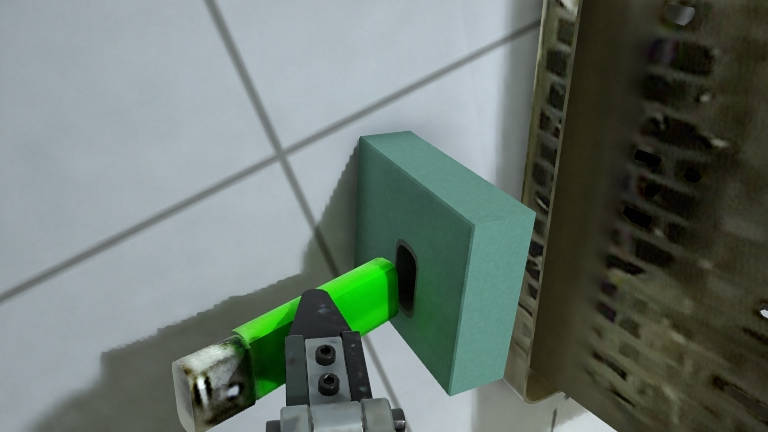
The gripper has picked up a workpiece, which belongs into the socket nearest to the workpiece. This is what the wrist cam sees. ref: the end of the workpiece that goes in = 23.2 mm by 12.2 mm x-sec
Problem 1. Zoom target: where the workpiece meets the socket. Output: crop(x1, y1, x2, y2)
crop(160, 52, 540, 432)
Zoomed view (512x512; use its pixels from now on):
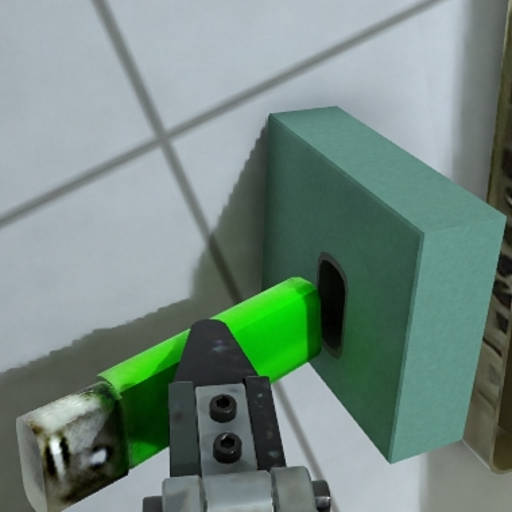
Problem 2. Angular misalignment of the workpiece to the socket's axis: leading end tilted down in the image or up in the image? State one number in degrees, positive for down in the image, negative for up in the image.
-11
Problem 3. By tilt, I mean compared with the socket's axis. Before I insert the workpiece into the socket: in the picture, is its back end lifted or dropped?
Dropped
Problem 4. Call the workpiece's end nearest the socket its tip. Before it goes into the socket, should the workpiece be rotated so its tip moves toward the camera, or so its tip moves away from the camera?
It should be rotated so its tip moves toward the camera.
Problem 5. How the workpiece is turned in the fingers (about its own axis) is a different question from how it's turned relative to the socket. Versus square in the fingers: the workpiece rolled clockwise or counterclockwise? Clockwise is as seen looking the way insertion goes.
counterclockwise
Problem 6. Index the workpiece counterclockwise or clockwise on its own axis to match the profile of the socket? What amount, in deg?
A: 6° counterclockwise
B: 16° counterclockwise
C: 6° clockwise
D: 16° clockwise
C
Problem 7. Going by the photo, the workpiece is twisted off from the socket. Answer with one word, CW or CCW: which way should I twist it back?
CW
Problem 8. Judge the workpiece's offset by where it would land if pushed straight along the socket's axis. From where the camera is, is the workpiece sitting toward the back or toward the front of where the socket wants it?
back
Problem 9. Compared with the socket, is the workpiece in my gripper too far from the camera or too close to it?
It's too far from the camera.
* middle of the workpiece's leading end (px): (305, 316)
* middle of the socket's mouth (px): (330, 305)
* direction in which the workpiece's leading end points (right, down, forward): [0.72, -0.30, 0.62]
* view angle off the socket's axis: 64°
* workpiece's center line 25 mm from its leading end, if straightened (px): (220, 337)
